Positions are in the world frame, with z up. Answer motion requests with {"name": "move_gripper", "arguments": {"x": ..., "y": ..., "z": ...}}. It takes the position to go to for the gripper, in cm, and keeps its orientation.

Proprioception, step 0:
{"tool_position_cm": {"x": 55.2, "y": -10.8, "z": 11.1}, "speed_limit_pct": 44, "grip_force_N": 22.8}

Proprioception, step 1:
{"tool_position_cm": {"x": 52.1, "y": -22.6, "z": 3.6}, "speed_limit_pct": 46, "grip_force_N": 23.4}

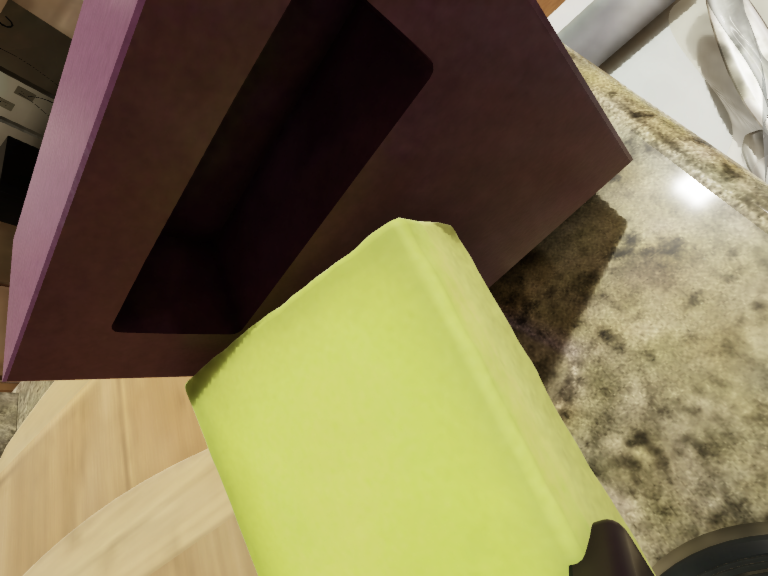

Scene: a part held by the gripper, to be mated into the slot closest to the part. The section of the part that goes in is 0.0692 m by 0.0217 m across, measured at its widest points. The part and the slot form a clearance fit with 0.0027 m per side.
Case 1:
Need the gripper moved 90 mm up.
{"name": "move_gripper", "arguments": {"x": 52.1, "y": -22.6, "z": 12.6}}
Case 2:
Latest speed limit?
46%
